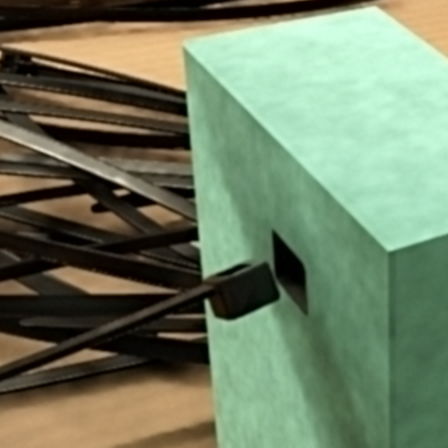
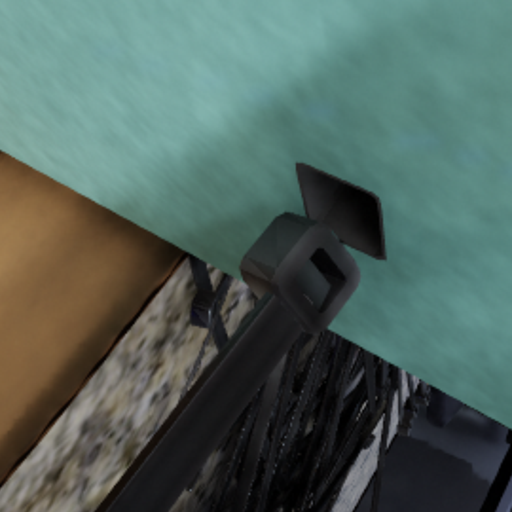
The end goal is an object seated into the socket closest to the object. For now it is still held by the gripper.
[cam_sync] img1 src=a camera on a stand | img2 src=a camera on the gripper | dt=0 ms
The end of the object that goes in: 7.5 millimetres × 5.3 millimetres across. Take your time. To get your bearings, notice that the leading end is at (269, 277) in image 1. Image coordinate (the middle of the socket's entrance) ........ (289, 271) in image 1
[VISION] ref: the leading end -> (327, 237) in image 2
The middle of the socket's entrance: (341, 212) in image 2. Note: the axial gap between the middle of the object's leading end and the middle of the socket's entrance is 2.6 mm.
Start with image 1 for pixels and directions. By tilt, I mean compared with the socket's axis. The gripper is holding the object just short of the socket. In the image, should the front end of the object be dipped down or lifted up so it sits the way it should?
down

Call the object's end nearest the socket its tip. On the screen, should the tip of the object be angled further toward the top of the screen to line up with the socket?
No

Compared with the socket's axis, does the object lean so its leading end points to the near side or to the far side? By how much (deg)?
near side, 1°

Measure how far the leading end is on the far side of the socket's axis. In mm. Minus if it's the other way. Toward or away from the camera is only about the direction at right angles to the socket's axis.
-0.2

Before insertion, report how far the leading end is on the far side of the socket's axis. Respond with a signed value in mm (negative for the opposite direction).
-0.2

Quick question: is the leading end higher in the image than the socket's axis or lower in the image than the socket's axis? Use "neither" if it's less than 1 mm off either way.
neither

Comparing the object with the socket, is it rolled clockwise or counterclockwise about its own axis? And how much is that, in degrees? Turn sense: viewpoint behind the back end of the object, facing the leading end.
counterclockwise, 27°
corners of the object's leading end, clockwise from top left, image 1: (253, 256), (273, 259), (285, 298), (266, 294)
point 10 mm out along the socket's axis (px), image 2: (276, 309)
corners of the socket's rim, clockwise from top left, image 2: (297, 163), (376, 197), (383, 260), (311, 226)
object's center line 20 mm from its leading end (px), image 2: (168, 446)
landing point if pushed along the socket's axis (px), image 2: (343, 214)
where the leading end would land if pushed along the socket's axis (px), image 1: (289, 270)

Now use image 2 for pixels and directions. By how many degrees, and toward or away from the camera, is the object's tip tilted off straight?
3 degrees, toward the camera.
